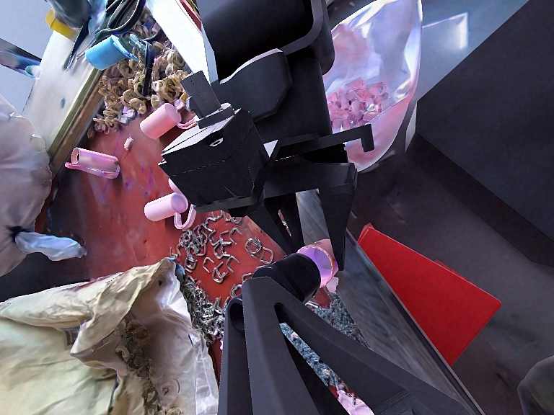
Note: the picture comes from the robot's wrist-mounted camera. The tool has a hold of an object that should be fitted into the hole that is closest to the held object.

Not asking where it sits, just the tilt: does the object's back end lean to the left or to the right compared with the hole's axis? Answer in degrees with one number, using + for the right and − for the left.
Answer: -8
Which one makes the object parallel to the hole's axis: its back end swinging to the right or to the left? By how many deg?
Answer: 8° right
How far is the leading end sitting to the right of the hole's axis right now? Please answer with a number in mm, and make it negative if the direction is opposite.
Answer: 0.4
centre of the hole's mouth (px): (312, 266)
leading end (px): (300, 275)
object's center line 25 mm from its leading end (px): (277, 290)
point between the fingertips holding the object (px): (247, 290)
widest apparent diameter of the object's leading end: 48 px
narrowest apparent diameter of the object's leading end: 38 px
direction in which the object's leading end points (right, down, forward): [0.55, -0.03, 0.84]
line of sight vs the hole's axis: 19°
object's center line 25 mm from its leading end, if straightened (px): (283, 287)
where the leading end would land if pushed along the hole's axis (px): (312, 265)
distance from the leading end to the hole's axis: 0.7 mm
